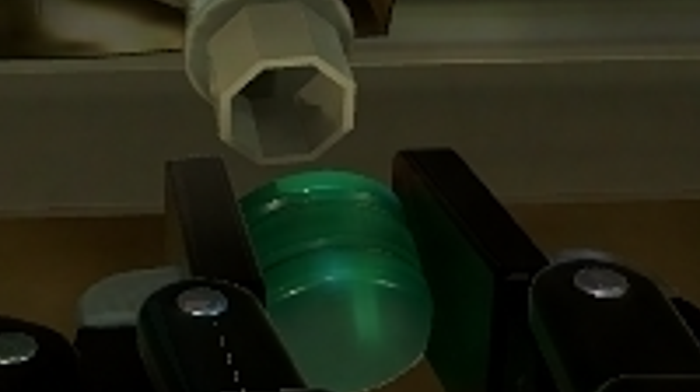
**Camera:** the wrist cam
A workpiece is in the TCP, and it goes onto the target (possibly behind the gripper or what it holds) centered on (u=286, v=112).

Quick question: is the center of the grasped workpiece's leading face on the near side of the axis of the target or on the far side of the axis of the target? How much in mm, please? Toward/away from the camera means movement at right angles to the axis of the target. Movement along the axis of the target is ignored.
far side, 1.8 mm

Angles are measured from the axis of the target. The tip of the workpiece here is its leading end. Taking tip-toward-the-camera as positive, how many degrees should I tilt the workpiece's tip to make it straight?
-7 degrees

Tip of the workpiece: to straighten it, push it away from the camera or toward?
Away

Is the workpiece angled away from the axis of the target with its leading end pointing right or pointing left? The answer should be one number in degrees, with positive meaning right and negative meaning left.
2
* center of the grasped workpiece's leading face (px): (307, 234)
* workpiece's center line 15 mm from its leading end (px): (330, 332)
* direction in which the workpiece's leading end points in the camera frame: [-0.06, -0.67, 0.74]
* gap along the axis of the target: 22.3 mm
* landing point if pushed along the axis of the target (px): (278, 125)
